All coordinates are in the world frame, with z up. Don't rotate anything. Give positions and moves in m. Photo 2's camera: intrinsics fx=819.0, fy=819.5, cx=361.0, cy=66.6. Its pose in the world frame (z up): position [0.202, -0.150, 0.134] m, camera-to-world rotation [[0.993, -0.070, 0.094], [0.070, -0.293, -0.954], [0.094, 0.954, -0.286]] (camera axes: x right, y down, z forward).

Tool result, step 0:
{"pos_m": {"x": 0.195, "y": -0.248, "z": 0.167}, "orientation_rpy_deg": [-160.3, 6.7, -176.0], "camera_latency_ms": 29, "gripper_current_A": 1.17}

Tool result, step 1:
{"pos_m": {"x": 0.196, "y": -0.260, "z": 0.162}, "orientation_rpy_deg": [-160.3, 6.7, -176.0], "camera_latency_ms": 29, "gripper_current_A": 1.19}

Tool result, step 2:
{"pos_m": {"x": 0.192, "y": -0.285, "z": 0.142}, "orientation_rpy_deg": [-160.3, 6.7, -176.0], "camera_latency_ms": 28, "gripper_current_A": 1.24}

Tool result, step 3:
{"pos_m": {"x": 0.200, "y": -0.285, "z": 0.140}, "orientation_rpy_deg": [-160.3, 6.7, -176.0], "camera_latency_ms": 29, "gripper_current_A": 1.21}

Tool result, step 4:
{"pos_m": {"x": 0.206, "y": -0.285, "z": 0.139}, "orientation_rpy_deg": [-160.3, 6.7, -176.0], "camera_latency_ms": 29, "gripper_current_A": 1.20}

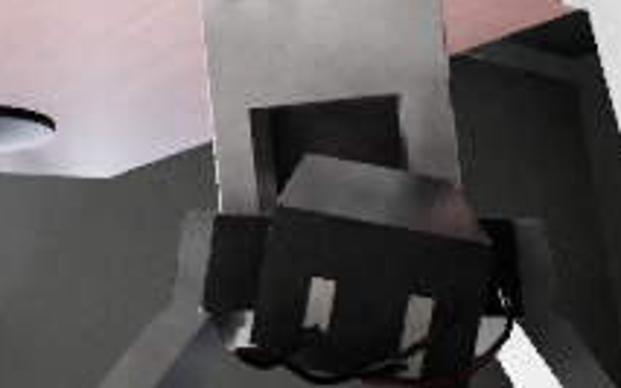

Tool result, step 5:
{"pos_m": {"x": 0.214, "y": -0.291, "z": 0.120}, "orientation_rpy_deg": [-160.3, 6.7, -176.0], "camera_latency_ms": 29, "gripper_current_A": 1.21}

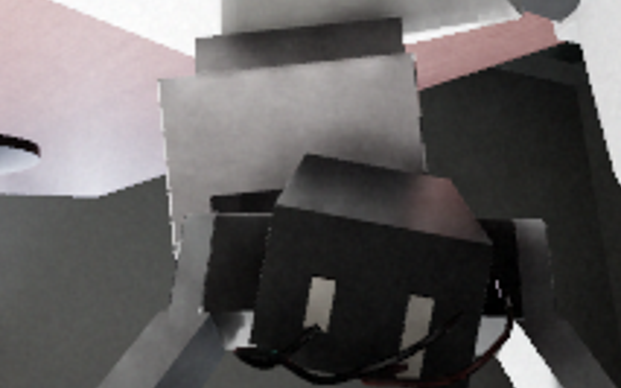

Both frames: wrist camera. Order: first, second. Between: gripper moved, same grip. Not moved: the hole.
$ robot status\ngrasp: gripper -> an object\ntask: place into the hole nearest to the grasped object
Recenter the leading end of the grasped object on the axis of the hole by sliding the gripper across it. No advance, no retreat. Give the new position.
{"x": 0.199, "y": -0.294, "z": 0.126}
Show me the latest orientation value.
[-160.3, 6.7, -176.0]
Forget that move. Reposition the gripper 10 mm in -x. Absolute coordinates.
{"x": 0.204, "y": -0.291, "z": 0.120}
